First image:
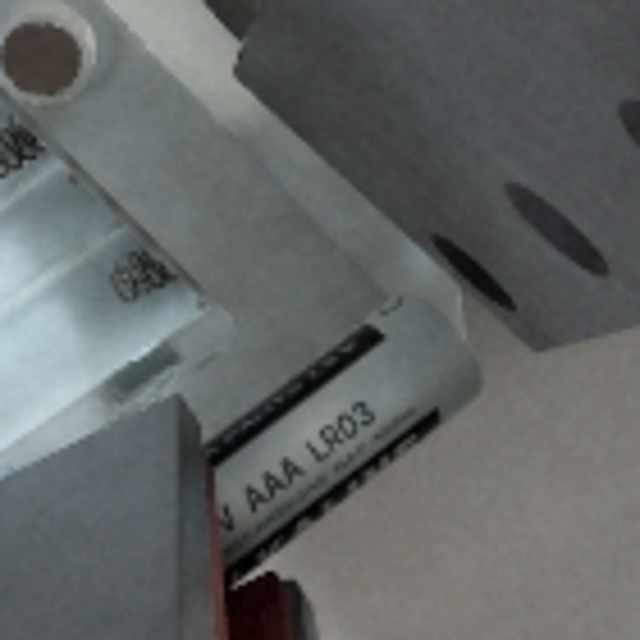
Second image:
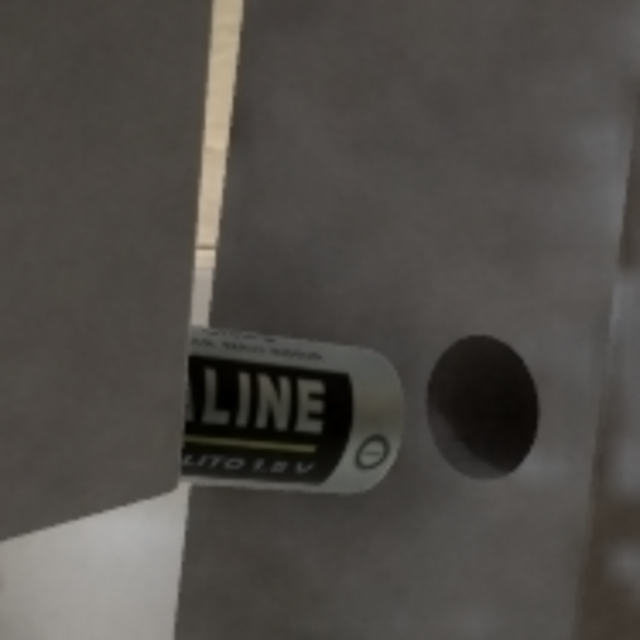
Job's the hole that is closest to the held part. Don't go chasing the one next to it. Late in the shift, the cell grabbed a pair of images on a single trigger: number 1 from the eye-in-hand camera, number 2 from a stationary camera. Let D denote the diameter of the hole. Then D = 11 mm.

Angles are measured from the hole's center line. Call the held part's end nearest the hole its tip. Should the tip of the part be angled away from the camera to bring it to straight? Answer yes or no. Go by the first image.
no

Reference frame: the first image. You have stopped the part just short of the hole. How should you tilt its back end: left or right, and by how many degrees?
Right, 10°

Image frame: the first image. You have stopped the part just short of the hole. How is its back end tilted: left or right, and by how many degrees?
Left, 10°

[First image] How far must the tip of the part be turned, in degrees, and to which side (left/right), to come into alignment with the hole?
10 degrees, left

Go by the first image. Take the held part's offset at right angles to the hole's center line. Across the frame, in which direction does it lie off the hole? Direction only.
left

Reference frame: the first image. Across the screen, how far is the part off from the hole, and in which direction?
1 mm to the left
